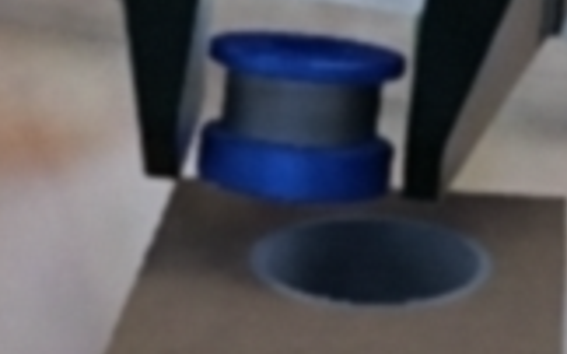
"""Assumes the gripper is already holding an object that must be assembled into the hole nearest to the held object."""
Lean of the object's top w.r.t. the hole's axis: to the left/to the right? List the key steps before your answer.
Lower end at (291, 182)
10 mm back along its center line: (303, 86)
If it were straight, that would be at (294, 89)
The difference has a component of 8.3 px to the right
At about 9.96 px/mm, that's 8.3 / 9.96 = 0.8 mm
Its top leans asin(0.8 / 10) = 5° that way, so its lower end points to the left
Answer: right
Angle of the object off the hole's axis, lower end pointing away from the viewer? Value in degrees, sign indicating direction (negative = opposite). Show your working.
Lower end at (291, 182)
10 mm back along its center line: (303, 86)
If it were straight, that would be at (294, 89)
The difference has a component of 5.8 px away from the viewer
At about 3.28 px/mm, that's 5.8 / 3.28 = 1.8 mm
Its top leans asin(1.8 / 10) = 10° that way, so its lower end points toward the viewer
Answer: -10
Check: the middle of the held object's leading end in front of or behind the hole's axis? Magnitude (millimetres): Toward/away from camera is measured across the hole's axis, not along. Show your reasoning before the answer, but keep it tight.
Lower end at (291, 182), hole at (369, 260)
Gap along the axis ≈ 7.4 mm
Pushed straight in, it lands at (289, 248)
Its miss has a component of 9.2 px away from the viewer
Scale that way ≈ 3.77 px/mm
Offset = 9.2 / 3.77 = 2.4 mm
Answer: behind, 2.4 mm
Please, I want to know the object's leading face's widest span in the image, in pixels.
195 px
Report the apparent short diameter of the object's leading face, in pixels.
38 px
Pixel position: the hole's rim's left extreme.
(260, 256)
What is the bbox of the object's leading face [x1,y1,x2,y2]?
[194, 161, 388, 204]
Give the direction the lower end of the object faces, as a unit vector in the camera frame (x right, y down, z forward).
[-0.08, 0.95, 0.29]
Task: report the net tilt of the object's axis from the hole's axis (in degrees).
11°
